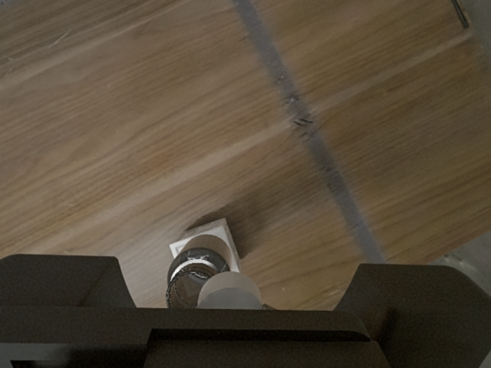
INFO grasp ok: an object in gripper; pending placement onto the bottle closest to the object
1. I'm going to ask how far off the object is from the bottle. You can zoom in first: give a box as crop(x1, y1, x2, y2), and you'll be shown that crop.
crop(140, 158, 350, 368)
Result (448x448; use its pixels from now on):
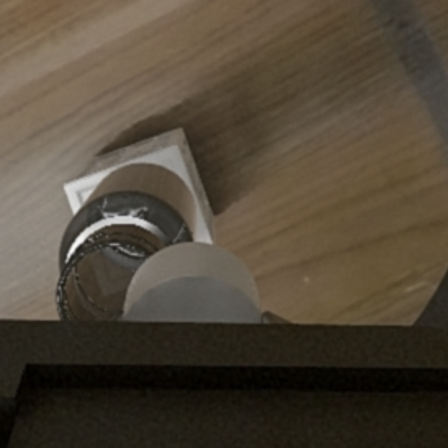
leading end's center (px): [192, 304]
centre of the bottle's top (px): [113, 298]
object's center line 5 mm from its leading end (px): [192, 314]
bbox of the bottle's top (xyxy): [55, 240, 171, 355]
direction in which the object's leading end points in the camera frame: [-0.06, -0.11, 0.99]
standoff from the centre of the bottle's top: 4 mm
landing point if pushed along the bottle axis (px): [192, 297]
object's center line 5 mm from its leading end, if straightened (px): [192, 313]

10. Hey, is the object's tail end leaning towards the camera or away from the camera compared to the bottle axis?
away
